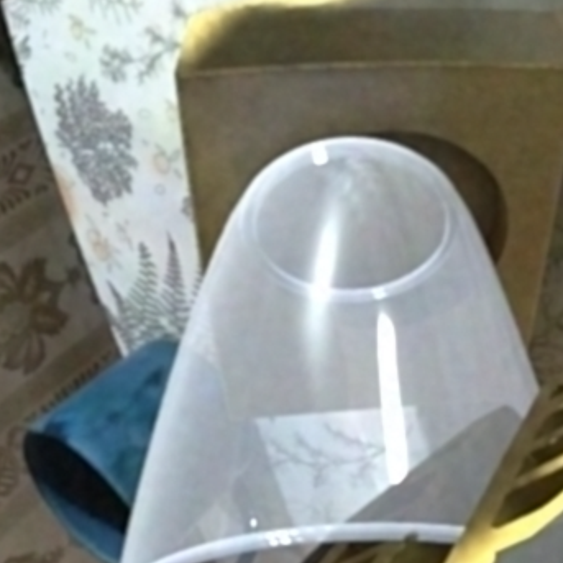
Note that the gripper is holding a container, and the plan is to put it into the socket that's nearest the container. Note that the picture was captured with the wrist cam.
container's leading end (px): (350, 222)
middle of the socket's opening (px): (385, 238)
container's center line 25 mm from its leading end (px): (350, 306)
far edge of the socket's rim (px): (395, 326)
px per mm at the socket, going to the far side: 3.3
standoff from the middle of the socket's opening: 4.2 mm
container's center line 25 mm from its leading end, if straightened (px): (357, 297)
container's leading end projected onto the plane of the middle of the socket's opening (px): (349, 211)
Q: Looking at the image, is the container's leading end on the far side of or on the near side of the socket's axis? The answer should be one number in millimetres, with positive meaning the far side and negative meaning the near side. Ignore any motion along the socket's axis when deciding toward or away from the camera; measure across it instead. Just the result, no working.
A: -9.0
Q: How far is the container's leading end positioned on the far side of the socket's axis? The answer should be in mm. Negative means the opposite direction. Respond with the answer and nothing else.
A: -9.0
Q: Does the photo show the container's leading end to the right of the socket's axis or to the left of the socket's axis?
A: left
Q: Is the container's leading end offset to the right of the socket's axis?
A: no
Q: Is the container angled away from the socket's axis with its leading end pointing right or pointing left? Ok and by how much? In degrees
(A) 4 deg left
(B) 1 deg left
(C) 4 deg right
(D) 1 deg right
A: C
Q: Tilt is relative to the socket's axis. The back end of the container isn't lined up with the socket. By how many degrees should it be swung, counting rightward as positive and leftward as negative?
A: +4°
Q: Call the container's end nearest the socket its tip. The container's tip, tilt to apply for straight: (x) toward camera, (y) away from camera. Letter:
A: y
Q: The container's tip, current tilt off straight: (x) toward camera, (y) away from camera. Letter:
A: x
